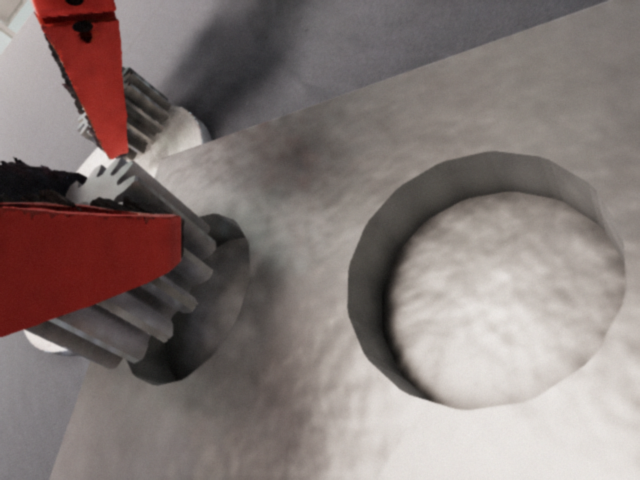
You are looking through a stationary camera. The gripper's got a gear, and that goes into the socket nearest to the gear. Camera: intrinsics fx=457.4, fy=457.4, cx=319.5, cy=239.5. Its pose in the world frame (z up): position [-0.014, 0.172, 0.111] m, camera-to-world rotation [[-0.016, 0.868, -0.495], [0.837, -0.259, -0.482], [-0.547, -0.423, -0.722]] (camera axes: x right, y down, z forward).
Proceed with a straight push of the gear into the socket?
No. Swing the gear's tail end 8.9 degrees down in the image and 2.8 degrees towards the camera, pivoting on its leading end. Shift the gear 1.9 mm up in the image and 1.9 mm towards the camera. Then slide it straight in.

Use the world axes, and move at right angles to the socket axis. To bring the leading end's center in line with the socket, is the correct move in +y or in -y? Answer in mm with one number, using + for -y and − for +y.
-2.5

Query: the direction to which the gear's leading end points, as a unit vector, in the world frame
[0.16, -0.03, -0.99]

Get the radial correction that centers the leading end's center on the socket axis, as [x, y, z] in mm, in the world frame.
[-0.9, 2.5, 0.0]

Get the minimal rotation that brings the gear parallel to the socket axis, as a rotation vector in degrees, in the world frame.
[1, 9, 0]
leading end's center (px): (151, 288)
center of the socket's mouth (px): (181, 293)
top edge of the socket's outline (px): (220, 214)
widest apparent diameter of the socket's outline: 185 px
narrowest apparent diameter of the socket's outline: 107 px
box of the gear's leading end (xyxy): [89, 221, 217, 369]

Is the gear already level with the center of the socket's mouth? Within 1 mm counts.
no
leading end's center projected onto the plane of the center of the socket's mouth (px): (174, 298)
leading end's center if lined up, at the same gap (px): (159, 283)
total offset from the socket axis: 2.7 mm
